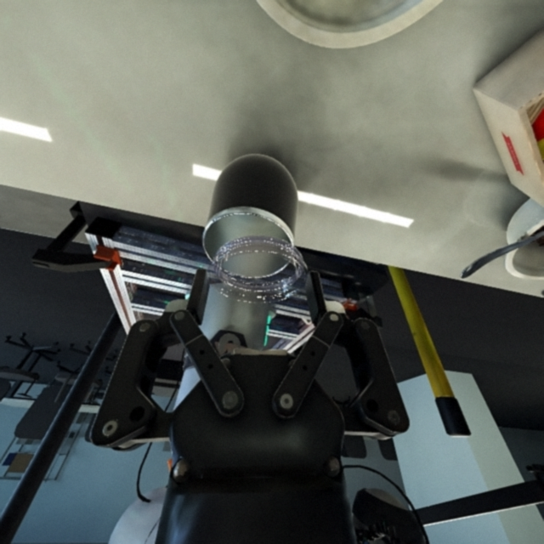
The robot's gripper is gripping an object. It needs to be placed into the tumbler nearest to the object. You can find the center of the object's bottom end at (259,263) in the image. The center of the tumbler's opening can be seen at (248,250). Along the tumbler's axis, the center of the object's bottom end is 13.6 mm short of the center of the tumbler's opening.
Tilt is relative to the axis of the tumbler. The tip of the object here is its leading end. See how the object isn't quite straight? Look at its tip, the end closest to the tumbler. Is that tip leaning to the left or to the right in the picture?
Left
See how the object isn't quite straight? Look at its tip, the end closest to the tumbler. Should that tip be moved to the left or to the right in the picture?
Right
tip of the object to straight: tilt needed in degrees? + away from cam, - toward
+5°
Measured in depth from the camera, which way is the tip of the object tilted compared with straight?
Toward the camera
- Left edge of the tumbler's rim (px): (204,244)
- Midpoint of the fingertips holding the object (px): (258,266)
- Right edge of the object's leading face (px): (299,266)
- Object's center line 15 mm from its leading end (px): (258,279)
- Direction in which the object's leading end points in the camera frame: [-0.01, -0.83, 0.56]
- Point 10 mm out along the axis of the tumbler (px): (247,259)
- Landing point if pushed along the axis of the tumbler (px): (260,251)
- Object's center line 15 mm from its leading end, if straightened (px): (257,278)
